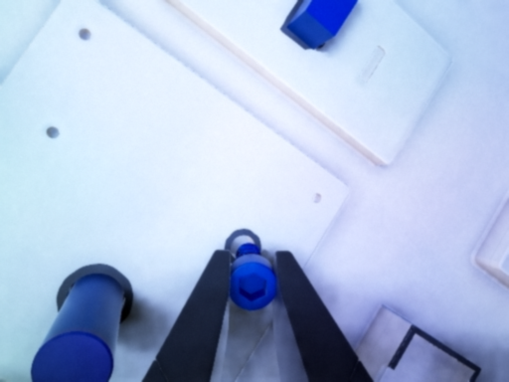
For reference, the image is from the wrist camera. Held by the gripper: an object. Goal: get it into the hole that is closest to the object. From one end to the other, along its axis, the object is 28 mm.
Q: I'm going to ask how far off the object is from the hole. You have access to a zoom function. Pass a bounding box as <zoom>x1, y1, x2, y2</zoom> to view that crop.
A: <zoom>210, 210, 310, 310</zoom>
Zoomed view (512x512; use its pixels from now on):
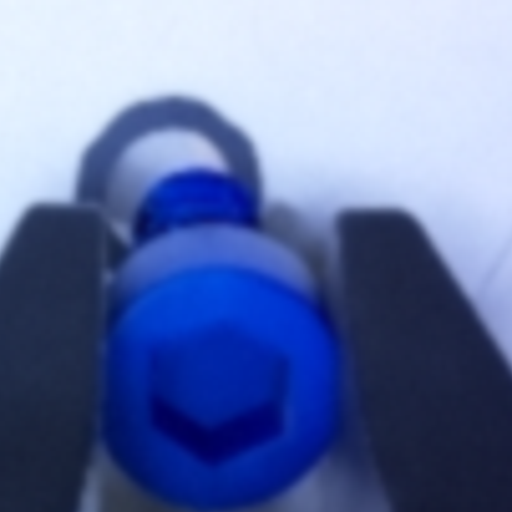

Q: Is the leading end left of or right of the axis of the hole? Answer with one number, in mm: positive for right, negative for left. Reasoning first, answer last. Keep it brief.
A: Leading end at (196, 228), hole at (169, 194)
Gap along the axis ≈ 8.0 mm
Pushed straight in, it lands at (165, 199)
Its miss has a component of 4.3 px left
Scale that way ≈ 14.5 px/mm
Offset = 4.3 / 14.5 = 0.3 mm
Answer: -0.3

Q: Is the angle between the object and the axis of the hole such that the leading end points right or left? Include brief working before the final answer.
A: Leading end at (196, 228)
20 mm back along its center line: (211, 335)
If it were straight, that would be at (294, 319)
The difference has a component of 80.8 px left
At about 18.07 px/mm, that's 80.8 / 18.07 = 4.5 mm
Its rear end leans asin(4.5 / 20) = 13° that way, so its leading end points right
Answer: right
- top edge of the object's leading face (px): (196, 165)
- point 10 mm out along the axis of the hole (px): (209, 231)
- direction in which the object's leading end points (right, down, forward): [-0.05, -0.12, 0.99]
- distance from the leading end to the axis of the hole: 0.4 mm
